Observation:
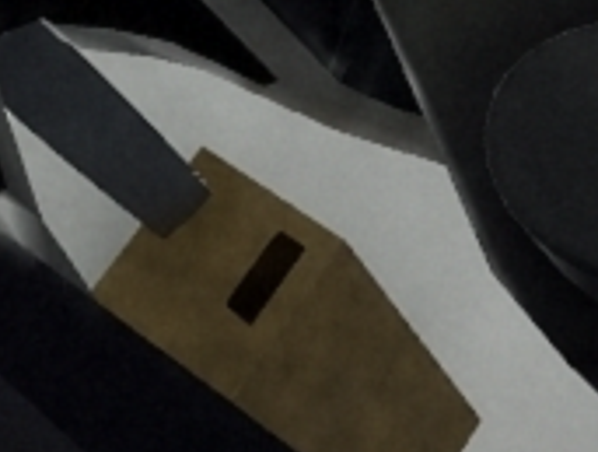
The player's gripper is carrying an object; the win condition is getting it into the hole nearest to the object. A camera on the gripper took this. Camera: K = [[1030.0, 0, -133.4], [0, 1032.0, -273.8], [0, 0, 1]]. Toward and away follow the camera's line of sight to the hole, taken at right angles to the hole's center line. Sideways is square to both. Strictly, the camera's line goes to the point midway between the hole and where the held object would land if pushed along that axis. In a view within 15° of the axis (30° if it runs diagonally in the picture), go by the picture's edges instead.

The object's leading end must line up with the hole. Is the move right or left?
right

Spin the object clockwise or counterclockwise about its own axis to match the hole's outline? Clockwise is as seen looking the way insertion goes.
counterclockwise

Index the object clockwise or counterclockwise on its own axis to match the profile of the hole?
counterclockwise

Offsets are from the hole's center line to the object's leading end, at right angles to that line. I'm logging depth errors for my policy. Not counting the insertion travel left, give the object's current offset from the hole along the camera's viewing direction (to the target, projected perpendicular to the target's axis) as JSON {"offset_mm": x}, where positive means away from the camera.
{"offset_mm": 7.1}

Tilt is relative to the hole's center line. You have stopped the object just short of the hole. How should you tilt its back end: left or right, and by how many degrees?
Right, 5°

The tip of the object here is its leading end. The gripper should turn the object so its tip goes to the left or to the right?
So the tip goes to the left.

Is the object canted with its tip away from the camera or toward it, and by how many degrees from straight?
Tip toward the camera, 2°

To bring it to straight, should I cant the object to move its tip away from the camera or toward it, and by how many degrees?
Tip away from the camera, 2°
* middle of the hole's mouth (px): (265, 276)
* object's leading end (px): (184, 210)
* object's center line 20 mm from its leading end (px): (105, 138)
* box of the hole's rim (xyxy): [224, 228, 306, 326]
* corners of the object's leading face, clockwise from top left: (153, 226), (203, 179), (215, 194), (164, 242)
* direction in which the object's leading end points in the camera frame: [0.66, 0.67, 0.35]

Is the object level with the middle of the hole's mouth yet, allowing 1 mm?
no
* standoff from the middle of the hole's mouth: 12.0 mm
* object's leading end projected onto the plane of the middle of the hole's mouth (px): (220, 253)
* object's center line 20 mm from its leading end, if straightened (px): (117, 133)
